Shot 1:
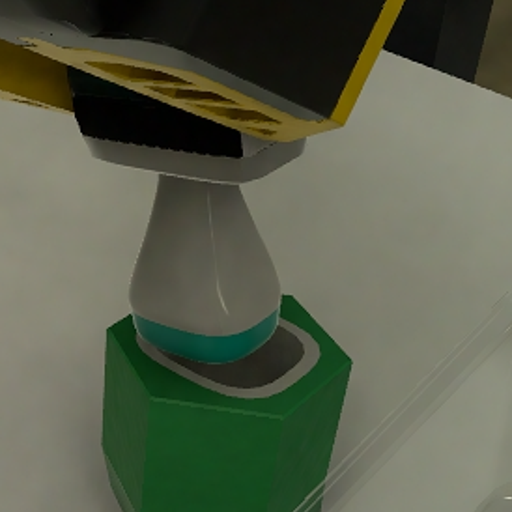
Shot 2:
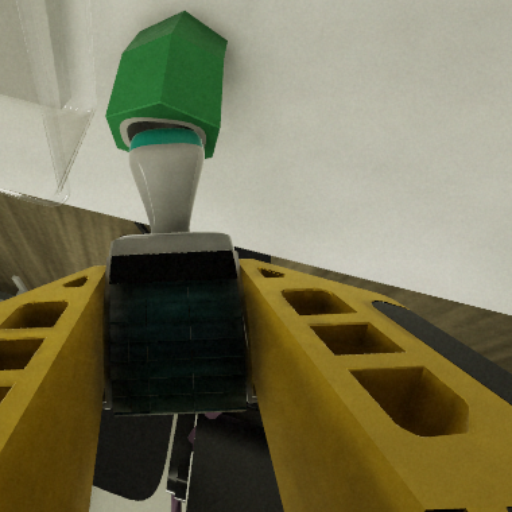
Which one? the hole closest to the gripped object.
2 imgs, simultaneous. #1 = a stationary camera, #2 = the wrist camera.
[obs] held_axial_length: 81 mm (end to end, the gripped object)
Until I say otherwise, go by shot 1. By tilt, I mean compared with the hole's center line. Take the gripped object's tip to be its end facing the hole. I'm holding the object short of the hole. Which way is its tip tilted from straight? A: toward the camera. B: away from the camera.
A
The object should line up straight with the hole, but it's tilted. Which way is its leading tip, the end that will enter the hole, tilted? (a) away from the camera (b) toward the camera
b
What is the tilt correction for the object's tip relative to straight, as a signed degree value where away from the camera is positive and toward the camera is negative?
+5°
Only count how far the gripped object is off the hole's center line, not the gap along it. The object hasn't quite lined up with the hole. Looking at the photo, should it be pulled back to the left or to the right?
It should be pulled back to the right.
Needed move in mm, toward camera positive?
-3.6 mm
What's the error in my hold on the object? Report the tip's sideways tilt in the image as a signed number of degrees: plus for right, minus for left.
9°
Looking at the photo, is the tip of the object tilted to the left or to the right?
To the right.
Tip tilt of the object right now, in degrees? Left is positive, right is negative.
-9°
